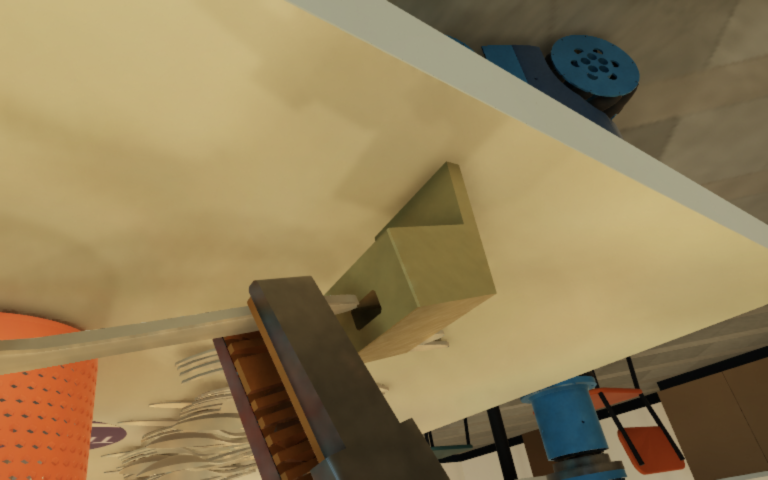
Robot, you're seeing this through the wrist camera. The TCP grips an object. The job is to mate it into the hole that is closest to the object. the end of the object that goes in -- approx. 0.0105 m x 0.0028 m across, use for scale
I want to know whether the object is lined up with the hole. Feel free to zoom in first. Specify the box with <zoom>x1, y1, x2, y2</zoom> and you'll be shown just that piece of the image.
<zoom>310, 250, 410, 350</zoom>
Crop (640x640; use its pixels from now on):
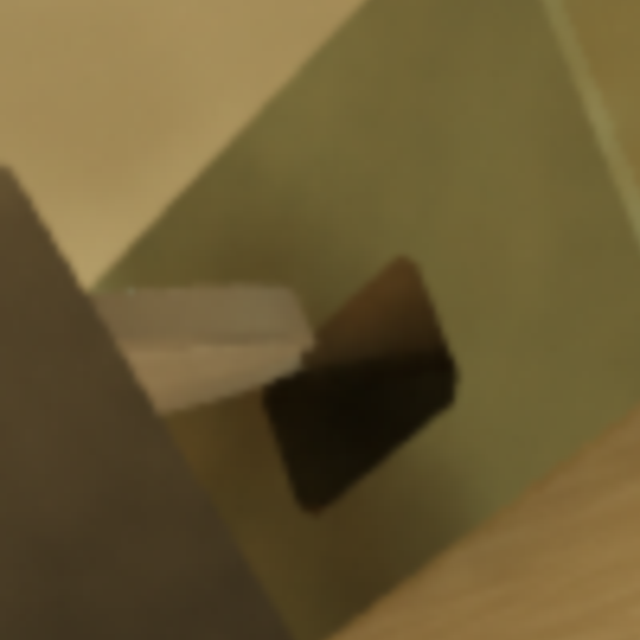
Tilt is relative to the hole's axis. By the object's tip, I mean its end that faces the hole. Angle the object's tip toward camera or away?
toward
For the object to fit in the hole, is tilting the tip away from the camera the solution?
No
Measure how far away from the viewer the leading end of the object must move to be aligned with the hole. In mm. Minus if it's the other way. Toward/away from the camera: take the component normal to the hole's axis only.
-1
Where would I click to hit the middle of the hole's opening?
(356, 388)
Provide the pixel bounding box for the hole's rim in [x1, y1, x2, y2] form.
[256, 244, 465, 525]
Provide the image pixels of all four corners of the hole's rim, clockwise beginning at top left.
(256, 384), (410, 244), (465, 393), (304, 525)
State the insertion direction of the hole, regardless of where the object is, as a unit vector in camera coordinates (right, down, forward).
[0.80, -0.05, 0.60]
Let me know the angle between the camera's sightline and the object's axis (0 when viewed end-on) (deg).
45 deg
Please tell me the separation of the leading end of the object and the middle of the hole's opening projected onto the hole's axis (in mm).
2 mm
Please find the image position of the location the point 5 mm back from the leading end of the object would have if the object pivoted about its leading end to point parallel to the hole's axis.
(200, 348)
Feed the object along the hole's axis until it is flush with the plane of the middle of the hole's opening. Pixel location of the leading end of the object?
(337, 327)
